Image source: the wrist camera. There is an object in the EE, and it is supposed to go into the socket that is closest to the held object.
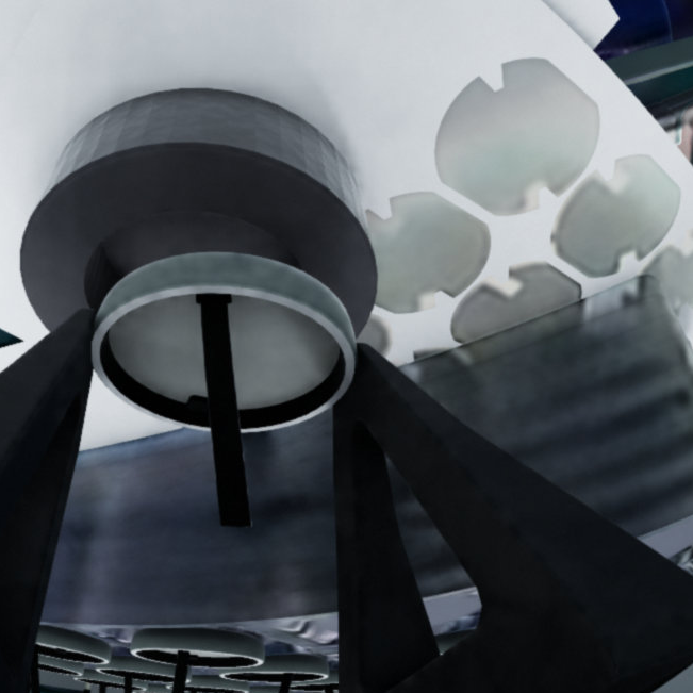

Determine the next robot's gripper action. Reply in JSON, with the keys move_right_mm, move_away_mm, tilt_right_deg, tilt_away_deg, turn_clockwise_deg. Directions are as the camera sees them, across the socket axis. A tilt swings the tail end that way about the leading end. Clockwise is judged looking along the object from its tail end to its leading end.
{"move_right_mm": -6.6, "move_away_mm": 10.4, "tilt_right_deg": 1, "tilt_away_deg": -3, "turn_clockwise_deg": 0}
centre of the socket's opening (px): (195, 299)
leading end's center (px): (224, 332)
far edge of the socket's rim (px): (191, 366)
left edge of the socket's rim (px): (84, 289)
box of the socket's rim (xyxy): [84, 210, 308, 366]
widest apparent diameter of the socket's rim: 226 px
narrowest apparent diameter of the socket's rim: 155 px
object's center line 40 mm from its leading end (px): (206, 540)
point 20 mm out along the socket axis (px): (186, 373)
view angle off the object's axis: 54 deg
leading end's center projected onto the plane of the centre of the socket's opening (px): (228, 268)
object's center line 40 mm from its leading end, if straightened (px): (210, 536)
